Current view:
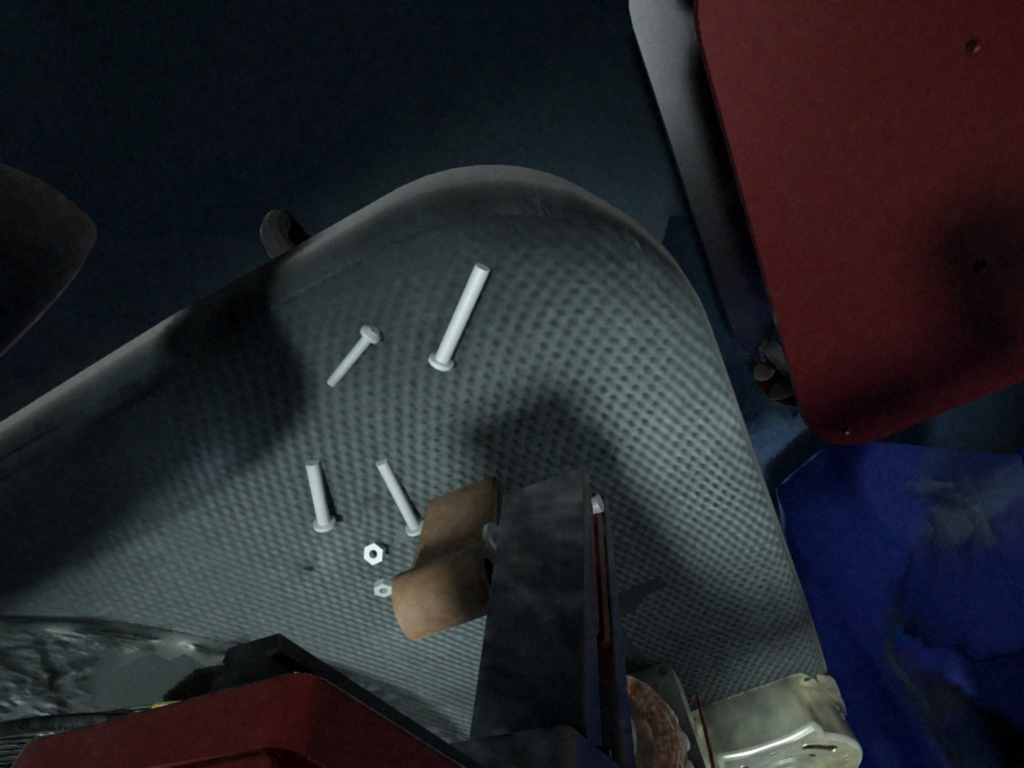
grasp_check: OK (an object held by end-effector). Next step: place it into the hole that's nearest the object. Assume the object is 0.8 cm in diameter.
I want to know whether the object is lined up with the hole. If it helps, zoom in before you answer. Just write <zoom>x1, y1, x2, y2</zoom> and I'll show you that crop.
<zoom>400, 450, 570, 620</zoom>
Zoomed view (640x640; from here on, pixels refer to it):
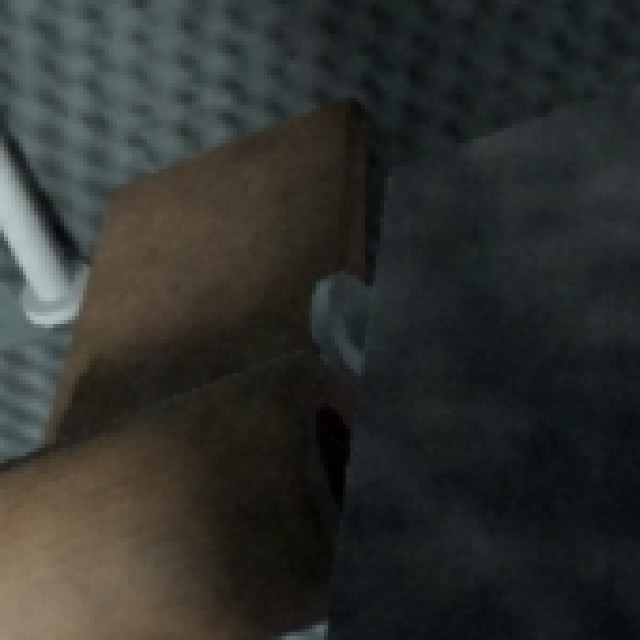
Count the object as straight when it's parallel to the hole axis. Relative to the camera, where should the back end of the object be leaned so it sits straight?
Away from the camera
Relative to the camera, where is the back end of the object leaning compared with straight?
Toward the camera
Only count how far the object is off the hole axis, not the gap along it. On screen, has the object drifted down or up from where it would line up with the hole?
Up
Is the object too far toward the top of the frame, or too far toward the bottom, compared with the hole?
Too far toward the top
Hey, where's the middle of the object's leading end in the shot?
[327, 334]
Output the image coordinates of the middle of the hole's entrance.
[345, 472]
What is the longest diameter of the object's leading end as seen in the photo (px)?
107 px
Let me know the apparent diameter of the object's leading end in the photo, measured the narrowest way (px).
51 px
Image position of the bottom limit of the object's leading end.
[342, 387]
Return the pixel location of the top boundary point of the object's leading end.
[312, 281]
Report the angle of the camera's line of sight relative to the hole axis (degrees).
73°
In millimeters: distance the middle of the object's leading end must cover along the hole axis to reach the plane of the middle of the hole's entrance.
2.8 mm
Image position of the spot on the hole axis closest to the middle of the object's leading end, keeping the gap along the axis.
[379, 459]
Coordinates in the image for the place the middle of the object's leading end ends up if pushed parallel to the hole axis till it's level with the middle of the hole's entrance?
[294, 347]
